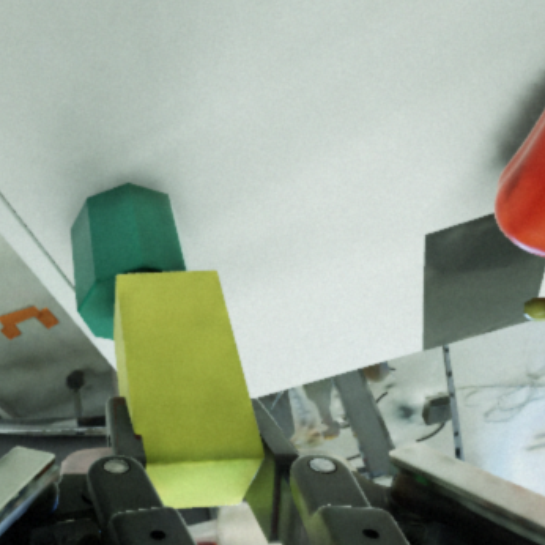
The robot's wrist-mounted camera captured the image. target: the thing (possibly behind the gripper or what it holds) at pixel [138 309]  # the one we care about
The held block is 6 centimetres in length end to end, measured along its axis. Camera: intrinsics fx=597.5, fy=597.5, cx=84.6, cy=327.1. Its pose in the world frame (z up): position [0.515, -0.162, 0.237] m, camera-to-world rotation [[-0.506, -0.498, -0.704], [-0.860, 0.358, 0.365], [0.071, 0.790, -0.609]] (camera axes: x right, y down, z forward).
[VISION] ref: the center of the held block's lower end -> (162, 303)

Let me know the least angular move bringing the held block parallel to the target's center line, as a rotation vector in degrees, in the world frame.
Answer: [1, -1, 0]
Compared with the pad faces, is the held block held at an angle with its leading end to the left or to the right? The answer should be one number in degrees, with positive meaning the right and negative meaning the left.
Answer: -2
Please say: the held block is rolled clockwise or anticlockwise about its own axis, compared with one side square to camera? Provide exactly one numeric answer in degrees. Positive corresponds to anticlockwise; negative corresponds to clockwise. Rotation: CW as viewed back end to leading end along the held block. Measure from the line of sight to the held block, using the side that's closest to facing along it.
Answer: -12
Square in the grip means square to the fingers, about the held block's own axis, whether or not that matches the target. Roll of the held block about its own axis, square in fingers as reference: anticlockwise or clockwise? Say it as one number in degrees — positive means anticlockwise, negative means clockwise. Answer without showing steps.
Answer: 1
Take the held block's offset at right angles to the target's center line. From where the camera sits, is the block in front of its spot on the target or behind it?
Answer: in front
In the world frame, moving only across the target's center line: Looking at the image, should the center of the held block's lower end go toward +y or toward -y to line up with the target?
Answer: +y
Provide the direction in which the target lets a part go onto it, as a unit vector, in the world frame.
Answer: [0.00, 0.00, -1.00]
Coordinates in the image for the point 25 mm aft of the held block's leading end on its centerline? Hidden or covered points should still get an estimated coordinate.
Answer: (173, 370)
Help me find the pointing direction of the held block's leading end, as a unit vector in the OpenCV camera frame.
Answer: [-0.05, -0.79, 0.61]
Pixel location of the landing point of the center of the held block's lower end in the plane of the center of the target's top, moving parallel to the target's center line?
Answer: (160, 293)
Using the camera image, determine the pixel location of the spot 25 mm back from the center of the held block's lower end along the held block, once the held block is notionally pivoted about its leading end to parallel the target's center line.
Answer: (175, 370)
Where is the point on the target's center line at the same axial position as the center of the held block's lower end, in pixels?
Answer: (140, 318)
